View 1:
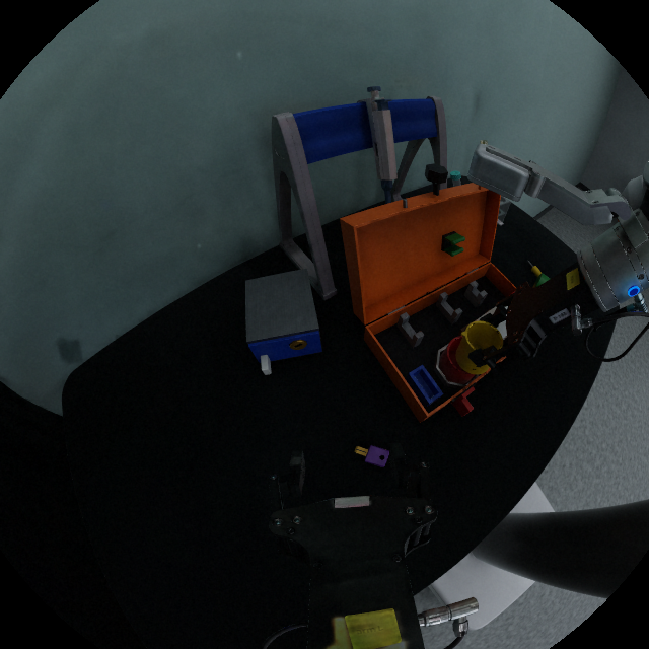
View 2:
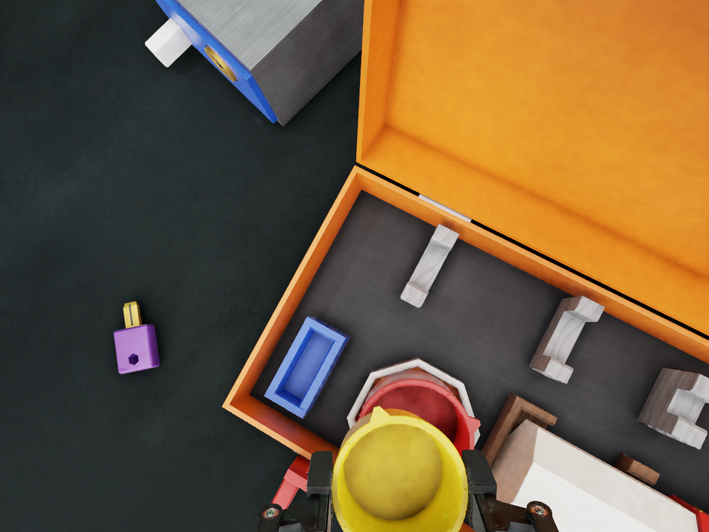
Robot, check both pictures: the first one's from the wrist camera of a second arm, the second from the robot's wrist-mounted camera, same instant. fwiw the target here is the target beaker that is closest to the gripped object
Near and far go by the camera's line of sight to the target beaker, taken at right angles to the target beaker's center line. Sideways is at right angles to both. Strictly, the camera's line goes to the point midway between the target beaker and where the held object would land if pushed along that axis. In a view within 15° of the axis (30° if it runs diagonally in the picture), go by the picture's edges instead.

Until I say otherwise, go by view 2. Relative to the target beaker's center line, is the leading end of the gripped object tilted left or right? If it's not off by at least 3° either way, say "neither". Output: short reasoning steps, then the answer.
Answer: Leading end at (392, 465)
30 mm back along its center line: (397, 479)
If it were straight, that would be at (391, 490)
The difference has a component of 5.9 px right
At about 2.67 px/mm, that's 5.9 / 2.67 = 2.2 mm
Its back end leans asin(2.2 / 30) = 4° that way, so its leading end points left
=> Left
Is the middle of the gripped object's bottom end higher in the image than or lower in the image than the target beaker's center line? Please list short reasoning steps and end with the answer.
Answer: Leading end at (392, 465), target beaker at (414, 440)
Gap along the axis ≈ 14.7 mm
Pushed straight in, it lands at (392, 455)
Its miss has a component of 16.3 px down in the image
Scale that way ≈ 2.21 px/mm
Offset = 16.3 / 2.21 = 7.4 mm
=> Lower
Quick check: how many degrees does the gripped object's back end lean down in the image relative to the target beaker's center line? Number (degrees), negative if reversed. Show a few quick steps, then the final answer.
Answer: Leading end at (392, 465)
30 mm back along its center line: (397, 479)
If it were straight, that would be at (391, 490)
The difference has a component of 10.5 px up in the image
At about 2.8 px/mm, that's 10.5 / 2.8 = 3.8 mm
Its back end leans asin(3.8 / 30) = 7° that way, so its leading end points down in the image
=> -7
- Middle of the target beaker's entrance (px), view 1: (466, 354)
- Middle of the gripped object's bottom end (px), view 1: (473, 358)
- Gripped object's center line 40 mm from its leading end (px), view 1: (483, 338)
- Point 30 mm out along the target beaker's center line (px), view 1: (475, 343)
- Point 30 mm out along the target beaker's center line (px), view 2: (416, 459)
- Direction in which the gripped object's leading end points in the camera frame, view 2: [0.02, 0.25, 0.97]
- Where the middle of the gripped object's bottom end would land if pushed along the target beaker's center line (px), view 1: (469, 363)
